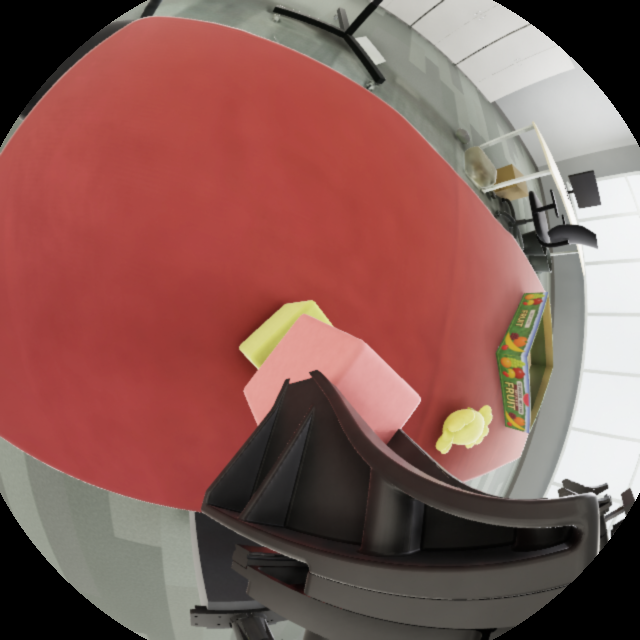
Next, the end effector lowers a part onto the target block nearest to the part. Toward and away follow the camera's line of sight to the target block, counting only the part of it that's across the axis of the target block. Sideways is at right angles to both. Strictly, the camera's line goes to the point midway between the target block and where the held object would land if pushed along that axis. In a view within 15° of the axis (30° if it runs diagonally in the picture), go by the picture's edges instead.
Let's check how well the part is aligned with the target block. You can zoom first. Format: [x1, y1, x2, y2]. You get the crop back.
[210, 240, 430, 460]
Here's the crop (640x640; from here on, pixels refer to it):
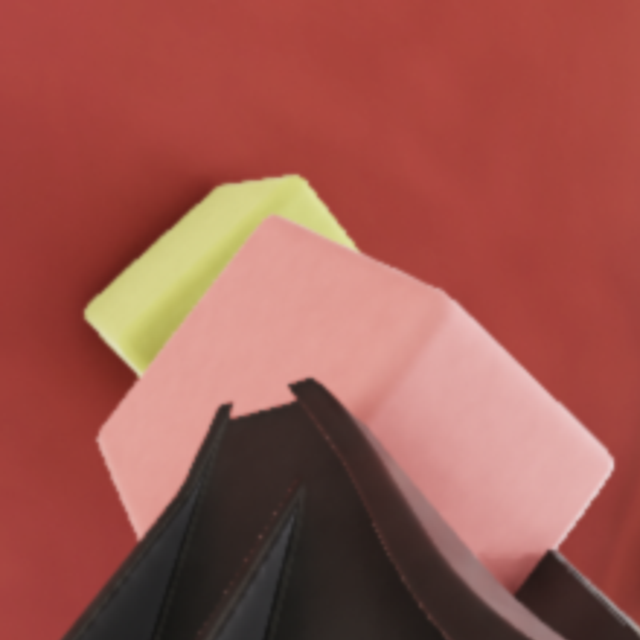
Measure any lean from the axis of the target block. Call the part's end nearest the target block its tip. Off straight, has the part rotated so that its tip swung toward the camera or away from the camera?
Toward the camera
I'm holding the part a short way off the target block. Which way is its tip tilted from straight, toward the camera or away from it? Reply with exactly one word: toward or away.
toward
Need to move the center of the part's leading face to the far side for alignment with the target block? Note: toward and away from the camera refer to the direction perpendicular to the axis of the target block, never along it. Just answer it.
Yes
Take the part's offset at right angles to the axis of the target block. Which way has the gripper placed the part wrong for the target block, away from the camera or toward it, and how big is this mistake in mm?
Toward the camera, 3.9 mm.
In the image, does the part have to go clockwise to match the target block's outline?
Yes.
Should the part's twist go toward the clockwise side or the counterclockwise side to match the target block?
clockwise
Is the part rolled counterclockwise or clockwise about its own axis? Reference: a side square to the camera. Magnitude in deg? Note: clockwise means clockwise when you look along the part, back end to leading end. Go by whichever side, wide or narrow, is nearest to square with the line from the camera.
9 degrees counterclockwise
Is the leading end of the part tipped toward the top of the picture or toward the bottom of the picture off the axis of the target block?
Up
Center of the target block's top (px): (293,347)
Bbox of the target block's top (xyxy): [120, 173, 435, 510]
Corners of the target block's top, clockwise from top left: (120,343), (302,173), (435,347), (285,510)
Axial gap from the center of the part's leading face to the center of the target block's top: 12.3 mm
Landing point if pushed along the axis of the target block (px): (260,384)
